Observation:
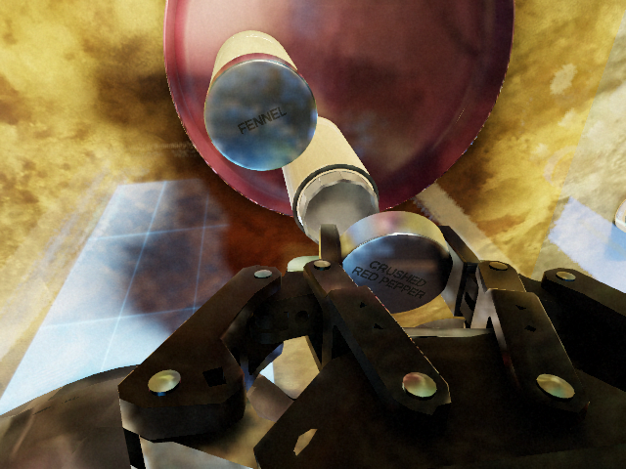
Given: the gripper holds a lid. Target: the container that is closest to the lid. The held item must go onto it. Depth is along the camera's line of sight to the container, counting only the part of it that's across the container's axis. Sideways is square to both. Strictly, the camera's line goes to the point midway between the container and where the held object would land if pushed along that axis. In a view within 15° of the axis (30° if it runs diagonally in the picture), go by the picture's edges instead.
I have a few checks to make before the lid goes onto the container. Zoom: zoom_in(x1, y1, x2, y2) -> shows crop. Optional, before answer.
zoom_in(300, 120, 510, 330)
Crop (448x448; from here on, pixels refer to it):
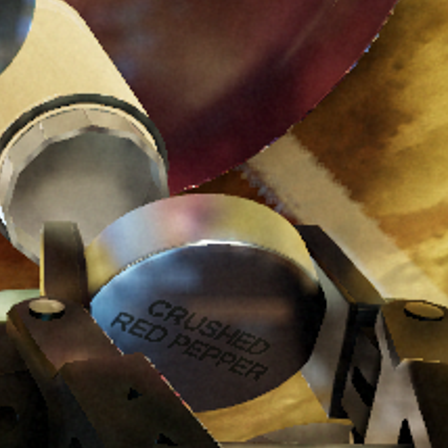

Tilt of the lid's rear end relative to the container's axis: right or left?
Left

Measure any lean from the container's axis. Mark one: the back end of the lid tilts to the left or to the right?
left

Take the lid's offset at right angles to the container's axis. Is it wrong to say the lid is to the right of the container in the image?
No

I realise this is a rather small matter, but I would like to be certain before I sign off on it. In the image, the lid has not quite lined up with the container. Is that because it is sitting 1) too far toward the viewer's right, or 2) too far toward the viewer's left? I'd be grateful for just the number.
1

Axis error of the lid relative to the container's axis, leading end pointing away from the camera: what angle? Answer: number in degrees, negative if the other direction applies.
-2.8

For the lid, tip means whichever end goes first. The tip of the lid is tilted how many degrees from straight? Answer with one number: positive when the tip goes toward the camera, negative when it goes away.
+2.8°

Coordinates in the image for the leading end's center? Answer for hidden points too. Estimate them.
[189, 286]

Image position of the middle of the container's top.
[86, 203]

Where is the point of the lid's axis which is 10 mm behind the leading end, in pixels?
[198, 325]

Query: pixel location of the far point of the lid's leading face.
[223, 358]

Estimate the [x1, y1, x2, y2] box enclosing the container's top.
[2, 126, 169, 273]

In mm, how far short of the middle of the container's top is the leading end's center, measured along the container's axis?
36 mm

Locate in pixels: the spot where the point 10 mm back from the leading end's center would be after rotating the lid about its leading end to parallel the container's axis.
[207, 320]

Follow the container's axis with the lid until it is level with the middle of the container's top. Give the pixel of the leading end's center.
[136, 191]

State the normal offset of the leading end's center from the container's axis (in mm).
11
